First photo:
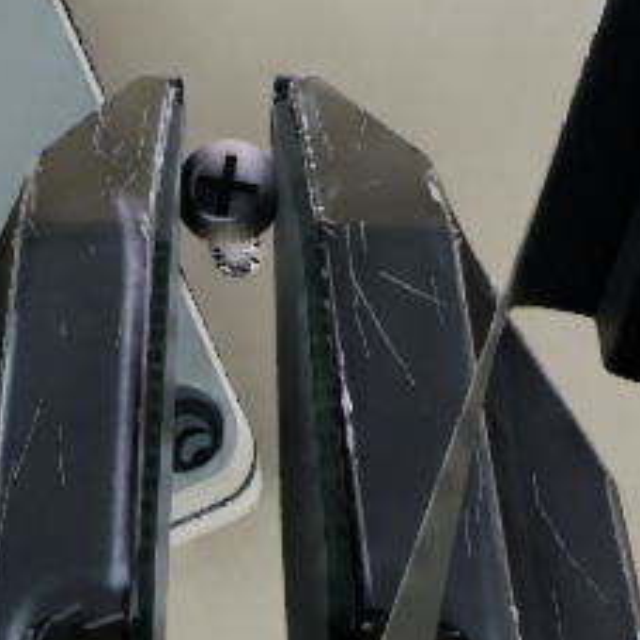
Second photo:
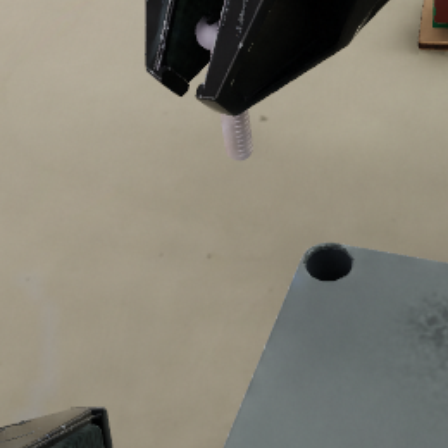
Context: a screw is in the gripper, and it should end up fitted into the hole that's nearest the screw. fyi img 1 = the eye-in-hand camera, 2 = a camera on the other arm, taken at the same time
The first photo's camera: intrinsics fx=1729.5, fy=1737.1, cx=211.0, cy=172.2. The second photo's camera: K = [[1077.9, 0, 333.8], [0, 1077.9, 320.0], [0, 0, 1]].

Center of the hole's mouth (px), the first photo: (180, 428)
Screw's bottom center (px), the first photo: (238, 254)
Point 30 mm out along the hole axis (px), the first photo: (152, 387)
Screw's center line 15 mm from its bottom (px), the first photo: (231, 214)
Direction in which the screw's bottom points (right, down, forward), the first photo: [0.05, 0.24, 0.97]
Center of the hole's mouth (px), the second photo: (329, 262)
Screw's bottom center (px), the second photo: (240, 153)
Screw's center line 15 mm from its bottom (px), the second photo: (228, 72)
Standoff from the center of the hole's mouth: 29 mm
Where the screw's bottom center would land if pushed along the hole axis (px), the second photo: (258, 281)
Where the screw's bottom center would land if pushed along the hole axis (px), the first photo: (251, 315)
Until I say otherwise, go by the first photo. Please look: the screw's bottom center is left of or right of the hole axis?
Right
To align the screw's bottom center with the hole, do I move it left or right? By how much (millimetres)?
7 mm left
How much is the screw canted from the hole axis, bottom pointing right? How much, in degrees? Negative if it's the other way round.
-0.7
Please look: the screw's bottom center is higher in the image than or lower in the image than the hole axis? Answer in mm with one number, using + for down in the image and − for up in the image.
-11
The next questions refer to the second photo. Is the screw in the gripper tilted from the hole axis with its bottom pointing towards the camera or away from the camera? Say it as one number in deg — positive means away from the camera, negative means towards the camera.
-1.0
